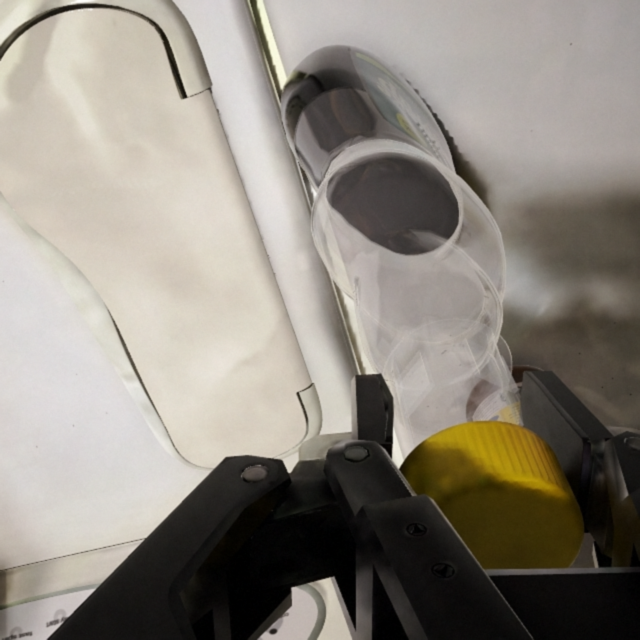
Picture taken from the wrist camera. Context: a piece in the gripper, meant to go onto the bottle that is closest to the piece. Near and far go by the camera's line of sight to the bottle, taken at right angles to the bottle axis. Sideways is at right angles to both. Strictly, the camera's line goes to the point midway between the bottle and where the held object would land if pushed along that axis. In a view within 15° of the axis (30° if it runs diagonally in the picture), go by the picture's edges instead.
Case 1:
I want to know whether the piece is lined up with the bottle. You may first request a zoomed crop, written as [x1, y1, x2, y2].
[340, 350, 630, 640]
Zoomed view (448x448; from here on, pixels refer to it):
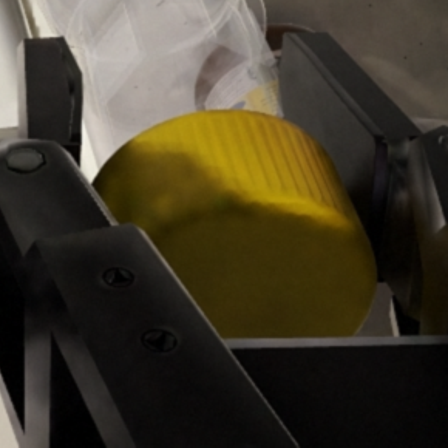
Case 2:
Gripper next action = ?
Tilt the piece's rear end 4° away from the camera, pivoting on its leading end. Shift the piece 2 mm right. Then guide it straight on.
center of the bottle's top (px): [190, 110]
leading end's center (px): [210, 209]
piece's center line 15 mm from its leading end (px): [236, 294]
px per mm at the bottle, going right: 6.7
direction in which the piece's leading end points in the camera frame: [-0.01, -0.48, 0.87]
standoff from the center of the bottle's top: 20 mm
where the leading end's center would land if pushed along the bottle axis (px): [178, 113]
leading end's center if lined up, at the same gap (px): [223, 206]
